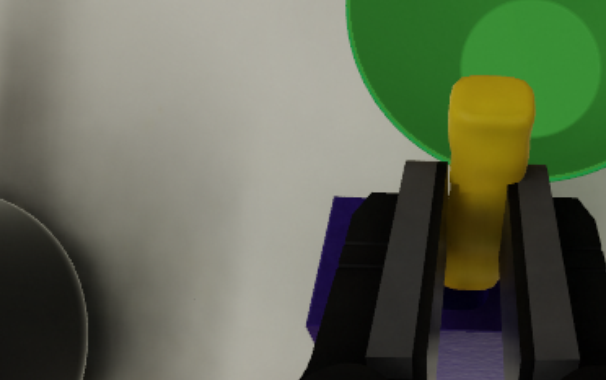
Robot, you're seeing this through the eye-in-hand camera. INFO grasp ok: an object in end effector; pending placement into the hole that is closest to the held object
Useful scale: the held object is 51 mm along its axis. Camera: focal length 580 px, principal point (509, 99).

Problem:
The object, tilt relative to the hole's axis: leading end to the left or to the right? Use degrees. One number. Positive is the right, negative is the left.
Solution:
-0.1
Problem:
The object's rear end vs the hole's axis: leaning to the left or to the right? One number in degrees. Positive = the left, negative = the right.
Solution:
-0.1
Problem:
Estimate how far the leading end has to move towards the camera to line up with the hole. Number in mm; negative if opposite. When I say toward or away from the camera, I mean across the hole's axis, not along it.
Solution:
1.7
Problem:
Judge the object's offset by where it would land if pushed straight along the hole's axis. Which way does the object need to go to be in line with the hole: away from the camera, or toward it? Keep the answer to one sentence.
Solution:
It needs to go toward the camera.
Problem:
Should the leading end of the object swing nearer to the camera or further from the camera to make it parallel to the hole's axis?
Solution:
Further
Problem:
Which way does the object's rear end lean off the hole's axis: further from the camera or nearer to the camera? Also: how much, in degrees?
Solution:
Further, 4.3°
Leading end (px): (468, 271)
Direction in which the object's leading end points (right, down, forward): [-0.12, 0.68, 0.72]
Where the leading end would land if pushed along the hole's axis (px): (467, 276)
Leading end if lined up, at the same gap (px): (456, 278)
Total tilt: 4.3°
